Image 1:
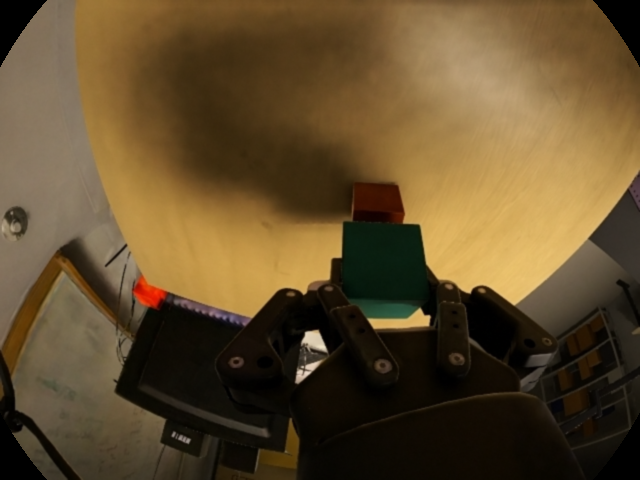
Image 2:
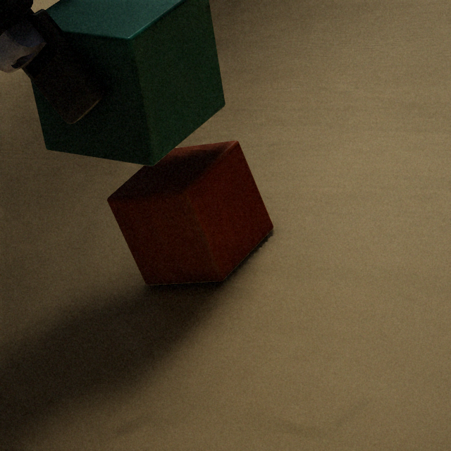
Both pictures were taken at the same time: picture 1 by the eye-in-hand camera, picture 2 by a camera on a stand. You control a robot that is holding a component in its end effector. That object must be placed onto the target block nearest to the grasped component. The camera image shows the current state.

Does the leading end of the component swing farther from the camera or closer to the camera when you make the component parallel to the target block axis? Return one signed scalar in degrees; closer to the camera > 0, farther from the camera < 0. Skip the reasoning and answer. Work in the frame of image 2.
9

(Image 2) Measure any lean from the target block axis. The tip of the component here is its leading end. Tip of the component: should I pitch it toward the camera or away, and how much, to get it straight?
Toward, 9°

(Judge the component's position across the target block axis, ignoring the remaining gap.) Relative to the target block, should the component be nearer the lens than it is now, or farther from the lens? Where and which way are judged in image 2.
Nearer

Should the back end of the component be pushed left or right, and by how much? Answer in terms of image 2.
Left, 11°

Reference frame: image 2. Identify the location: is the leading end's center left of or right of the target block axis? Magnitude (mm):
left, 6 mm

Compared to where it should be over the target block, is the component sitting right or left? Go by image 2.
left
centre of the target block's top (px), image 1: (376, 230)
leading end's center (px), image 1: (377, 241)
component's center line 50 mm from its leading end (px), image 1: (379, 310)
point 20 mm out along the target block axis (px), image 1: (377, 249)
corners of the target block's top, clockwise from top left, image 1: (353, 209), (406, 213), (396, 249), (350, 246)
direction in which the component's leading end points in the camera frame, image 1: [0.08, -0.86, 0.50]
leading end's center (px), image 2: (136, 128)
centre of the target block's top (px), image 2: (171, 168)
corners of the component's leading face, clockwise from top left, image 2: (45, 151), (121, 92), (227, 106), (153, 168)
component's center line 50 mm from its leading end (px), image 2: (112, 5)
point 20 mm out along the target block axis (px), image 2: (151, 122)
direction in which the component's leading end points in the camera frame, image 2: [0.15, 0.86, 0.49]
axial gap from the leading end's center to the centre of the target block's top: 19 mm
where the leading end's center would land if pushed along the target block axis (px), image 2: (156, 171)
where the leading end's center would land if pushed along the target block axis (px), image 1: (376, 223)
